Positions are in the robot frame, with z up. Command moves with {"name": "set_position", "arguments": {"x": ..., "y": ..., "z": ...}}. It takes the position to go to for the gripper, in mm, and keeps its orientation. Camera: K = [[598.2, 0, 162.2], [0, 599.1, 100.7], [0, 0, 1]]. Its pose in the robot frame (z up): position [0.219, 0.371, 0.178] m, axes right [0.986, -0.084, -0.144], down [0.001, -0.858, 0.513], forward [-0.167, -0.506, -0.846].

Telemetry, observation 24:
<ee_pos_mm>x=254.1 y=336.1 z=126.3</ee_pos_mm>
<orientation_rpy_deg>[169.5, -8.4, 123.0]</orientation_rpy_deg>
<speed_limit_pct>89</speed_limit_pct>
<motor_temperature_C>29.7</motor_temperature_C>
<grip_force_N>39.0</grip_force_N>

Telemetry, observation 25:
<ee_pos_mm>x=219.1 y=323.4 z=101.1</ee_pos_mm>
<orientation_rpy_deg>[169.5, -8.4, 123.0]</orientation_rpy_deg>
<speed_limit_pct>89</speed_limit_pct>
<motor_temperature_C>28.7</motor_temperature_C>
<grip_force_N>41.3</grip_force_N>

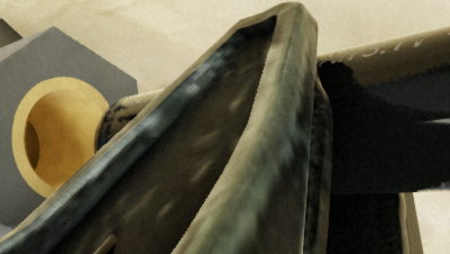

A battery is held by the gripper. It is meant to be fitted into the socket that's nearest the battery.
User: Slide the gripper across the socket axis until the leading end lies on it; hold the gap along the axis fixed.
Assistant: {"name": "set_position", "arguments": {"x": 217.2, "y": 326.9, "z": 101.1}}
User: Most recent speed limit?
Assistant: 89%
